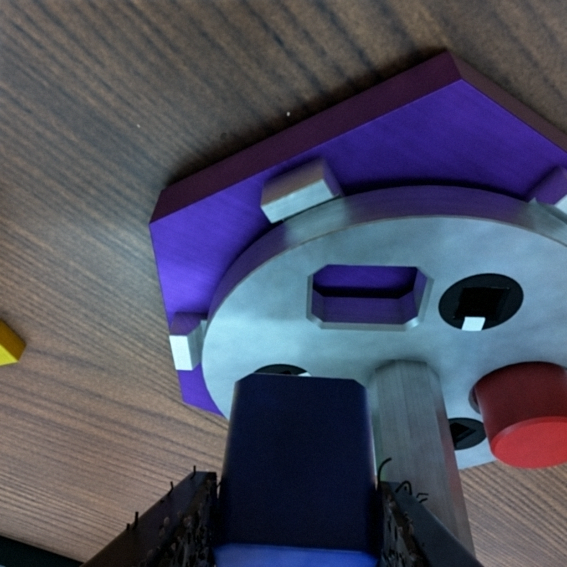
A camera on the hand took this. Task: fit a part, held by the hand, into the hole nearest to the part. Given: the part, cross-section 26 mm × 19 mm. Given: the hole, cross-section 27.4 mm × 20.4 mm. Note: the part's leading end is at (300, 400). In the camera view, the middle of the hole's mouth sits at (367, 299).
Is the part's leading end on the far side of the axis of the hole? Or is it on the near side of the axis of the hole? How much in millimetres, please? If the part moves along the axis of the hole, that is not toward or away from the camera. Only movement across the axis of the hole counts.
2.6 mm to the near side
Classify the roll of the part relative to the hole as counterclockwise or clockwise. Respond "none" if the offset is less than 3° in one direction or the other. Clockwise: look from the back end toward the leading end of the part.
none
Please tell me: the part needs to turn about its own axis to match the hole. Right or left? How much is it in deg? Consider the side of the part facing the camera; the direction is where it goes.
1° left
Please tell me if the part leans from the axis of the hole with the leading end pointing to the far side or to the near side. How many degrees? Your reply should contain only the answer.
0°
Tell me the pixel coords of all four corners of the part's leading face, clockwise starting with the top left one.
(234, 368), (370, 376), (358, 428), (238, 421)
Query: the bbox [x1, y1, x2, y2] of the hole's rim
[308, 265, 430, 330]
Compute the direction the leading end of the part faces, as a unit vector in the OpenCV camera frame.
[0.06, -0.70, 0.71]
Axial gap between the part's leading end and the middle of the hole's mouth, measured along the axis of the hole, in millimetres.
30.5 mm
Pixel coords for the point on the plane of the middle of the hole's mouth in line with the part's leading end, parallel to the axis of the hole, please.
(303, 294)
